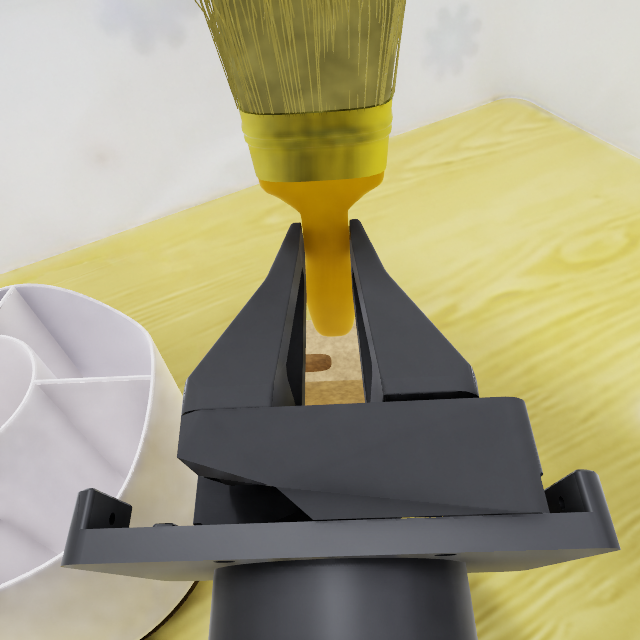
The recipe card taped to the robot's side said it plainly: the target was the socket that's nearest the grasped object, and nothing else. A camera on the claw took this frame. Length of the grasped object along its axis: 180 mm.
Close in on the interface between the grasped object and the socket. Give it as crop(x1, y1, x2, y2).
crop(210, 200, 450, 440)
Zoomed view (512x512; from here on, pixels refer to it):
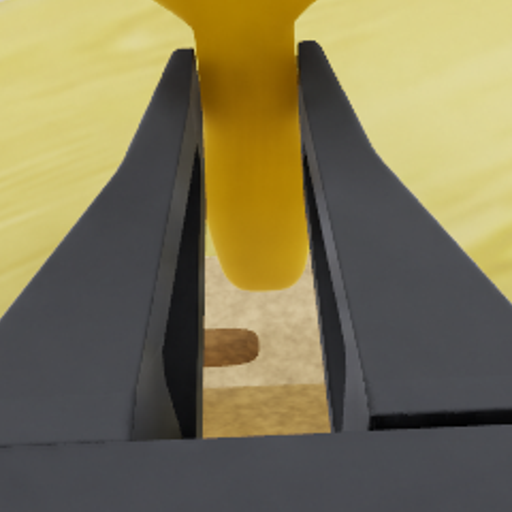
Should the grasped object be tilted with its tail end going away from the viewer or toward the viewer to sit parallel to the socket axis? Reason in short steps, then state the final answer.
If it were straight, the grasped object would be seen about 40° from end-on
It's seen about 24° from end-on
Its tail end leans 40 - 24 = 16° toward the viewer, so its leading end points away from the viewer
Final answer: away
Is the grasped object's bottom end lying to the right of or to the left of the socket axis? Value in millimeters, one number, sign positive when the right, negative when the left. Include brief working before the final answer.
Leading end at (265, 282), socket at (214, 347)
Gap along the axis ≈ 23.2 mm
Pushed straight in, it lands at (270, 341)
Its miss has a component of 56.1 px to the right
Scale that way ≈ 4.0 px/mm
Offset = 56.1 / 4.0 = 14.0 mm
Final answer: +14.0
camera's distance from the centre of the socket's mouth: 25.8 cm
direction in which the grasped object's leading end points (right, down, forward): [0.06, 0.42, 0.90]
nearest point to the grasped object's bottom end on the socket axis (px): (205, 288)
